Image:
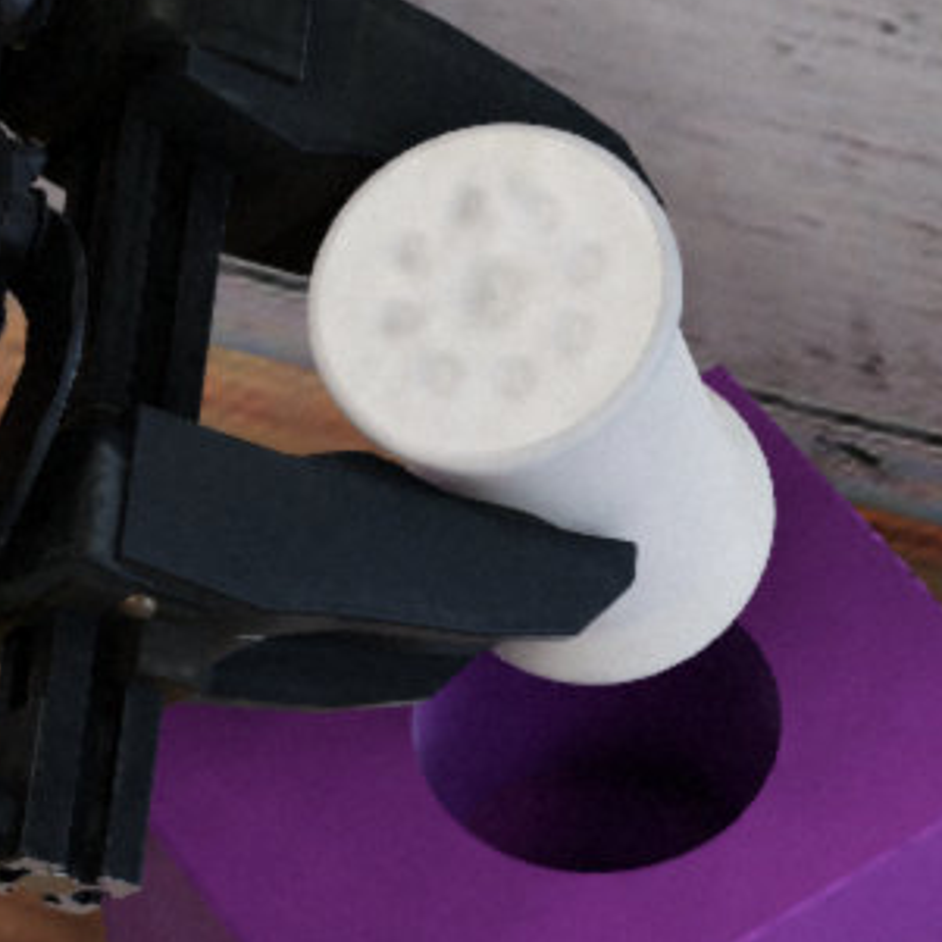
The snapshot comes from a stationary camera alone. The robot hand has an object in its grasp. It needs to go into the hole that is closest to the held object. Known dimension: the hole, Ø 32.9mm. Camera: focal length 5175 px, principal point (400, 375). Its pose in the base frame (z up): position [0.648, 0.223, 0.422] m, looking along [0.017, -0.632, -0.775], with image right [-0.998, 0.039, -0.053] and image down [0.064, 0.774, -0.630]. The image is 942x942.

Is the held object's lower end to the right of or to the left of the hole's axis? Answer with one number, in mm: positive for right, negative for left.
1
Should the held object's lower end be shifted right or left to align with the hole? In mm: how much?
1 mm left
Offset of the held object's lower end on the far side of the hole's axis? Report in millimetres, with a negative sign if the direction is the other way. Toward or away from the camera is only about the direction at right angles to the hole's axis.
10
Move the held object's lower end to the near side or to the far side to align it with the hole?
near side
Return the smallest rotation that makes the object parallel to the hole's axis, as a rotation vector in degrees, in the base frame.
[14, -10, 0]
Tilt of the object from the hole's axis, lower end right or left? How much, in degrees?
10° right
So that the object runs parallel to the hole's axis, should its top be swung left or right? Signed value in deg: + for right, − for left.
10
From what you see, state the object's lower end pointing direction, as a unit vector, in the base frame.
[-0.18, -0.25, -0.95]
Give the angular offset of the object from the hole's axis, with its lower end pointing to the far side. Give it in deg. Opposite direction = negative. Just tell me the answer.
15
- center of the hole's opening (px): (596, 718)
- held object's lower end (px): (606, 527)
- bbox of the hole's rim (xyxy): [412, 571, 780, 872]
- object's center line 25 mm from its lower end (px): (551, 416)
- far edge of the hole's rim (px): (591, 570)
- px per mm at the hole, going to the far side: 9.2
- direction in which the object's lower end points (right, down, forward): [0.22, 0.40, 0.89]
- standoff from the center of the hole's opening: 15 mm
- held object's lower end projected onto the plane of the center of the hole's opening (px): (609, 631)
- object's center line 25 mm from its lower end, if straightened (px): (599, 347)
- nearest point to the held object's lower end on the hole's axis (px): (592, 615)
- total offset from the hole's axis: 10 mm
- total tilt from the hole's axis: 18°
